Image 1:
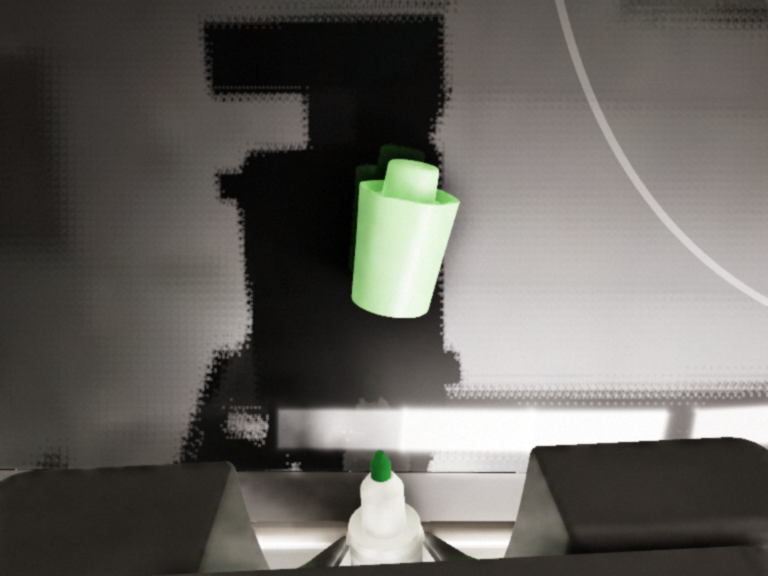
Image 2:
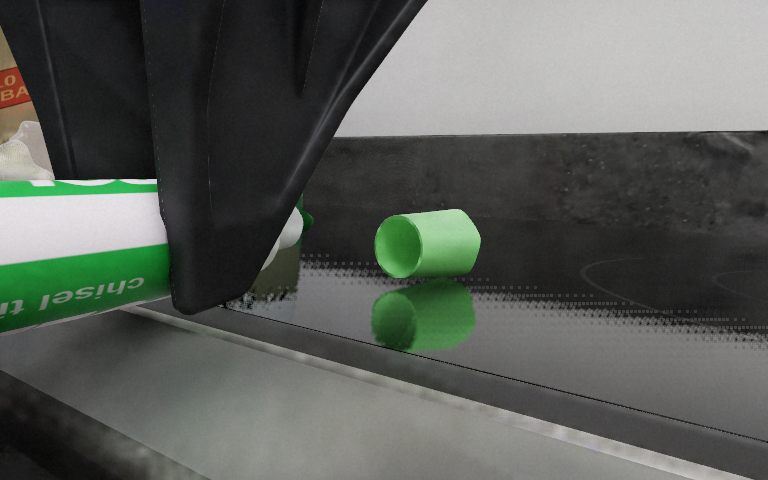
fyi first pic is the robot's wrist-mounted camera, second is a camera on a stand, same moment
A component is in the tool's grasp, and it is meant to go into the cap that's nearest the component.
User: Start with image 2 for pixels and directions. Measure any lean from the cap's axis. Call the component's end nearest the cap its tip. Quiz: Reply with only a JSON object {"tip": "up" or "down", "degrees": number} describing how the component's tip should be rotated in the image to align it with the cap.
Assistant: {"tip": "down", "degrees": 4}
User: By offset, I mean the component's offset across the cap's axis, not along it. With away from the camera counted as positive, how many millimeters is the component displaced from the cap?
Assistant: -3.0 mm
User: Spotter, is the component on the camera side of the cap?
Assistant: Yes
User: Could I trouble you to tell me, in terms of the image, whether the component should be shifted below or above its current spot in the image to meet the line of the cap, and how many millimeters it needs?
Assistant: Below, 6.6 mm
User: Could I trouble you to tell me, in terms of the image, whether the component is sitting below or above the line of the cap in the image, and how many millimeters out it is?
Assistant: Above, 6.6 mm
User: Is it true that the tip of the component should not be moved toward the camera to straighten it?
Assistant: No
